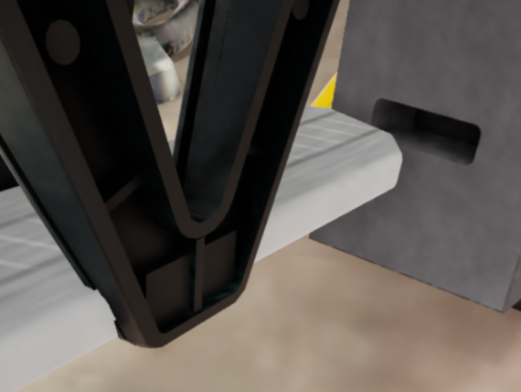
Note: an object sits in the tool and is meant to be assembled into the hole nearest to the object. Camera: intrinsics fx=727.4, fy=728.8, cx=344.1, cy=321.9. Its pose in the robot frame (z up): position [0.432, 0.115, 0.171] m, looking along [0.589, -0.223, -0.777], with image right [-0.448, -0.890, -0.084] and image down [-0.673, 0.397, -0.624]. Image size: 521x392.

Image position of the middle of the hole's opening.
(423, 131)

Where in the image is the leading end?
(358, 138)

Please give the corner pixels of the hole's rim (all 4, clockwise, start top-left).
(376, 96), (482, 126), (471, 167), (368, 135)

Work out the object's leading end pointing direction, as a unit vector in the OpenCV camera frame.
[0.54, -0.40, 0.74]

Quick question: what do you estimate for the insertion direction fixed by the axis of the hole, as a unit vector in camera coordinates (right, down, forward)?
[0.50, -0.30, 0.81]

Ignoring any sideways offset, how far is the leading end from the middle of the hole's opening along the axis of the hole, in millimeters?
28.1 mm

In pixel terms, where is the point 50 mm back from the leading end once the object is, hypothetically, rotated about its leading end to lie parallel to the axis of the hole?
(115, 185)

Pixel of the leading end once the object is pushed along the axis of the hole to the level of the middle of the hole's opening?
(430, 124)

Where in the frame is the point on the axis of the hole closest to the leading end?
(349, 146)

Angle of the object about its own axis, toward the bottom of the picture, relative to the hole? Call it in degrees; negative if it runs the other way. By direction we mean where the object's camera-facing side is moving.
5.0

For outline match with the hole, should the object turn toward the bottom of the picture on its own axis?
No

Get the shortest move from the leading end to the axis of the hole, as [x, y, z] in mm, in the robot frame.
[0.6, 1.3, -1.4]

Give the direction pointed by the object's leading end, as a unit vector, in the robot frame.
[0.46, -0.81, -0.37]

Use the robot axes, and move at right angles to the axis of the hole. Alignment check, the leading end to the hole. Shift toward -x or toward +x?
+x

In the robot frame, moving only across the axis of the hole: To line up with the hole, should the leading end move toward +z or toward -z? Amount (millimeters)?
-z, 1.4 mm

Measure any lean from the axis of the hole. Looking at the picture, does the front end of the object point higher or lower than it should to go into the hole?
higher

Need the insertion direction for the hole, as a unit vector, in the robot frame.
[0.46, -0.74, -0.49]

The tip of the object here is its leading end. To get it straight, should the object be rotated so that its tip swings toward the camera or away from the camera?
Away from the camera

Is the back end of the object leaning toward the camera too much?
No

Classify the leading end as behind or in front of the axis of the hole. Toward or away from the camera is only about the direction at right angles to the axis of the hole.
In front

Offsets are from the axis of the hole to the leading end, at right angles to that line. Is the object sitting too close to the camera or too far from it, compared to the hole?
Too close
